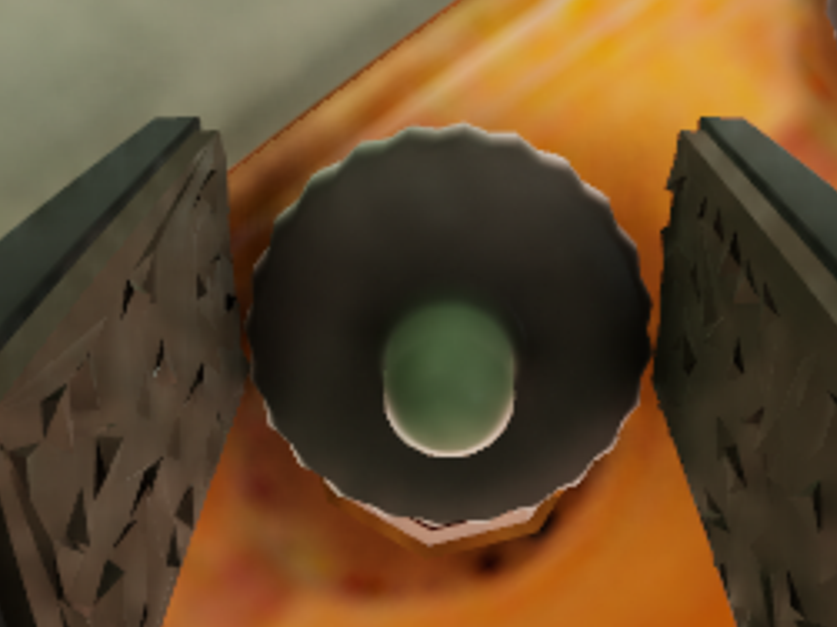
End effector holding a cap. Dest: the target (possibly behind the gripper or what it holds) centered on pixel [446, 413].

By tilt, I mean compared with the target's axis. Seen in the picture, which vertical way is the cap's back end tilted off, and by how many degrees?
Down, 16°
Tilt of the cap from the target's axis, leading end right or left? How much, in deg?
Left, 1°
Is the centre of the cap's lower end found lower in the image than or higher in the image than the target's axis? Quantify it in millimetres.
Higher, 10 mm
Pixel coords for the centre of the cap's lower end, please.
[449, 315]
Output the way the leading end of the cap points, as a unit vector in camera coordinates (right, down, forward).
[-0.01, -0.20, 0.98]
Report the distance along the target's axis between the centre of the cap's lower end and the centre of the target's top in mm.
Unclear when looking along the axis: about 0 to 10 mm. A side view would settle it.
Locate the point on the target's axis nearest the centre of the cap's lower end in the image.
[444, 421]
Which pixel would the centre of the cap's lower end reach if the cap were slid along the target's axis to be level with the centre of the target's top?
[450, 315]
